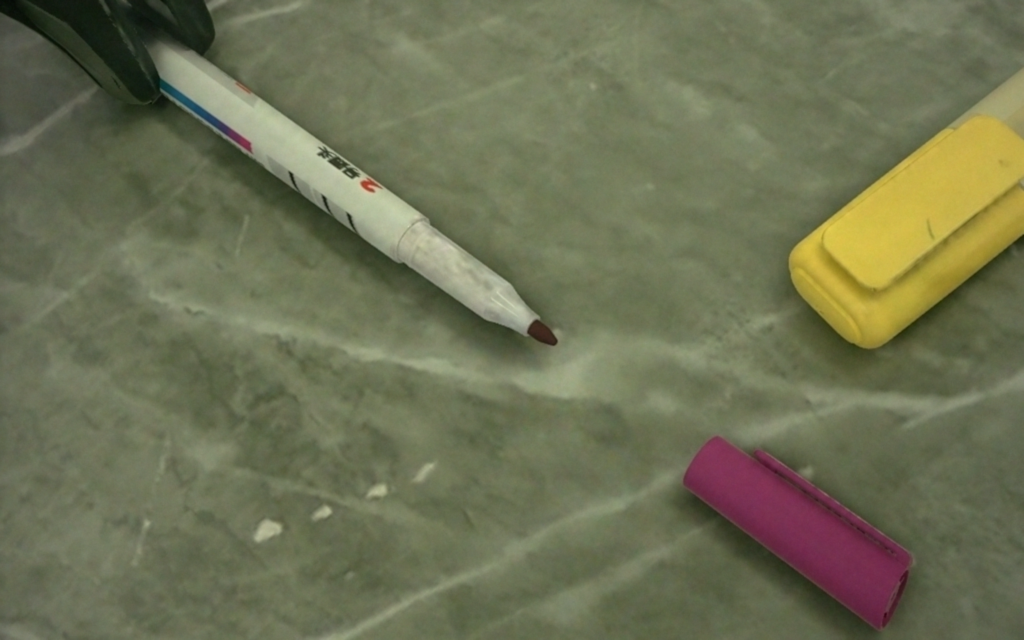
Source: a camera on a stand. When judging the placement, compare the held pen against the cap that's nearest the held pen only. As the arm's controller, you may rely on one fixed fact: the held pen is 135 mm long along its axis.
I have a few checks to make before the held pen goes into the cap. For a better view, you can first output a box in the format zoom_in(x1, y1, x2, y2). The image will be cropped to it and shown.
zoom_in(410, 180, 780, 550)
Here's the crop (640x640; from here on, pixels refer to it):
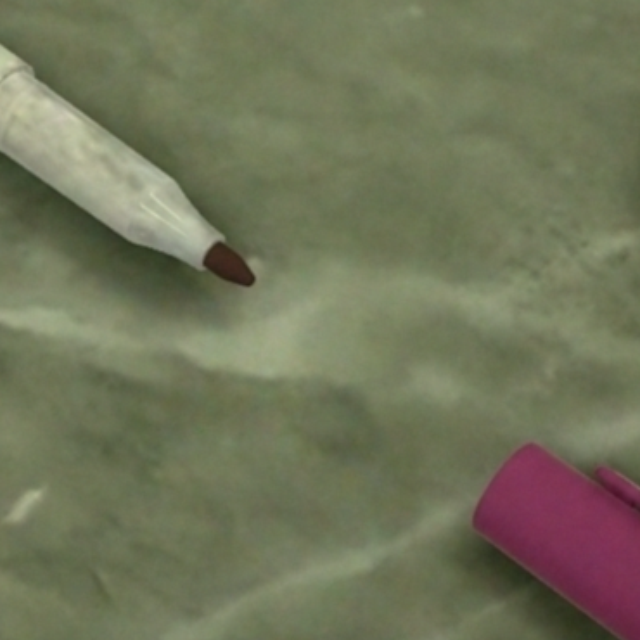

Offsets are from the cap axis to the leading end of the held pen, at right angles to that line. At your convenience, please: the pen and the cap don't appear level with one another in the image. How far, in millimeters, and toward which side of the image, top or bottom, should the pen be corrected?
Toward the bottom, 2.0 mm

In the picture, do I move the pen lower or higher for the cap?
Move it lower in the picture.

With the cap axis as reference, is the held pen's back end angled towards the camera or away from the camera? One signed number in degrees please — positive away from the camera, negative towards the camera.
+0.2

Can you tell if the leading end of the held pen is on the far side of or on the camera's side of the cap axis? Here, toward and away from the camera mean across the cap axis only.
Camera's side
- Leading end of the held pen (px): x=253, y=283
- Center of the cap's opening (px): x=503, y=485
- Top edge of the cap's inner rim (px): x=530, y=447
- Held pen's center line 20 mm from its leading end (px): x=109, y=179
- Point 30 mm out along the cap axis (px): x=274, y=321
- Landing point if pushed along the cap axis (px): x=512, y=467
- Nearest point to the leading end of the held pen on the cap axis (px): x=246, y=301
